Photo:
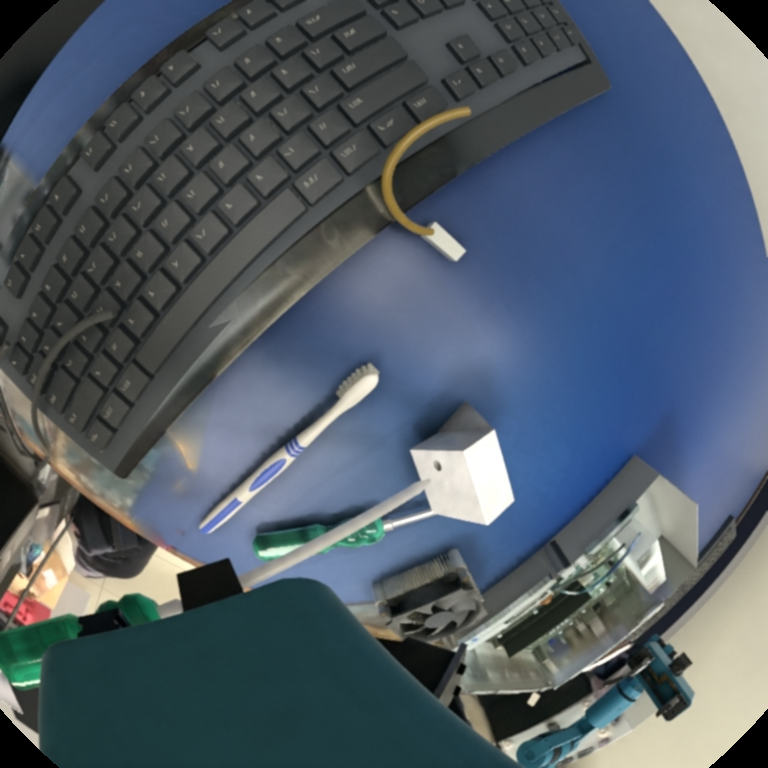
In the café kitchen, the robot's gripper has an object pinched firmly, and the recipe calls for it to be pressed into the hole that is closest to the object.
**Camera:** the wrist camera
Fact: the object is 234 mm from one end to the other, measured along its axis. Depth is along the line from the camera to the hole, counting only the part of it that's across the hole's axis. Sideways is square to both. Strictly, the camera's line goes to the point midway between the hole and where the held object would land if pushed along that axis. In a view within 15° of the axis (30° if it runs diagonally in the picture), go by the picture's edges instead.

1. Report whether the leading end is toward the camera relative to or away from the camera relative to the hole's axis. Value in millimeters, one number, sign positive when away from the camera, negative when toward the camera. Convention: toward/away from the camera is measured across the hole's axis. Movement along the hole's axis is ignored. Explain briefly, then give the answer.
Leading end at (430, 480), hole at (437, 465)
Gap along the axis ≈ 9.7 mm
Pushed straight in, it lands at (441, 472)
Its miss has a component of 0.1 px toward the camera
Scale that way ≈ 0.98 px/mm
Offset = 0.1 / 0.98 = 0.1 mm
So: -0.1
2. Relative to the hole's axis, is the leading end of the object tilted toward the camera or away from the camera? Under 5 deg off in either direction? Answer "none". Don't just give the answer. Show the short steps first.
Leading end at (430, 480)
50 mm back along its center line: (360, 521)
If it were straight, that would be at (358, 525)
The difference has a component of 3.8 px toward the camera
At about 0.65 px/mm, that's 3.8 / 0.65 = 5.8 mm
Its tail end leans asin(5.8 / 50) = 7° that way, so its leading end points away from the camera
So: away
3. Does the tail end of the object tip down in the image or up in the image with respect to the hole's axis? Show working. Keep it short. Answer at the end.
Leading end at (430, 480)
50 mm back along its center line: (360, 521)
If it were straight, that would be at (358, 525)
The difference has a component of 2.7 px up in the image
At about 2.01 px/mm, that's 2.7 / 2.01 = 1.3 mm
Its tail end leans asin(1.3 / 50) = 1° that way, so its leading end points down in the image
So: up
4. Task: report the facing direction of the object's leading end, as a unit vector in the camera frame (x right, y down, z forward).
[0.74, -0.24, 0.63]
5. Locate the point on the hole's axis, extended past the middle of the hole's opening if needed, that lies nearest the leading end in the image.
(425, 473)
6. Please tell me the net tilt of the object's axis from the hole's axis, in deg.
7 deg
